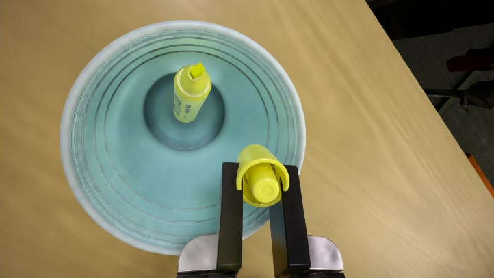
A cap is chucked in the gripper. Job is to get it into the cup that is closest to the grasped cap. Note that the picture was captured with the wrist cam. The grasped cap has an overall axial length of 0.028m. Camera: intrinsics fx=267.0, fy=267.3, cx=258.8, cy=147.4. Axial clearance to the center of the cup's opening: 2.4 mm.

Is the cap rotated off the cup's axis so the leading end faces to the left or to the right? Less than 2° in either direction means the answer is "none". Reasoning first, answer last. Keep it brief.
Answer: Leading end at (254, 161)
20 mm back along its center line: (262, 180)
If it were straight, that would be at (270, 178)
The difference has a component of 8.2 px to the left
At about 2.7 px/mm, that's 8.2 / 2.7 = 3.0 mm
Its tail end leans asin(3.0 / 20) = 9° that way, so its leading end points to the right
So: Right
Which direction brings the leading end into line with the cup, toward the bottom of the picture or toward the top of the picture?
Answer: Up
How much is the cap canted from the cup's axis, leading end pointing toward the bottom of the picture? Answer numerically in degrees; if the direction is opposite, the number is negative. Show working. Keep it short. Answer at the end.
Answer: Leading end at (254, 161)
20 mm back along its center line: (262, 180)
If it were straight, that would be at (270, 178)
The difference has a component of 1.6 px toward the bottom of the picture
At about 2.63 px/mm, that's 1.6 / 2.63 = 0.6 mm
Its tail end leans asin(0.6 / 20) = 2° that way, so its leading end points toward the top of the picture
So: -2
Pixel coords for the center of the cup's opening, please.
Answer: (198, 151)
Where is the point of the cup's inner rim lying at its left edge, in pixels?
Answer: (66, 162)
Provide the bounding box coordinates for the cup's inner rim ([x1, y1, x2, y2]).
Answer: [67, 28, 301, 251]
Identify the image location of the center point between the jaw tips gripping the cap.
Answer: (255, 176)
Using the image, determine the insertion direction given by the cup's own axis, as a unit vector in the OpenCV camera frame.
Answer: [-0.29, -0.26, 0.92]
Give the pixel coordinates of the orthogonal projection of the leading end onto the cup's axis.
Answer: (199, 153)
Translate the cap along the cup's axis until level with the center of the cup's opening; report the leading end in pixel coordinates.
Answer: (253, 159)
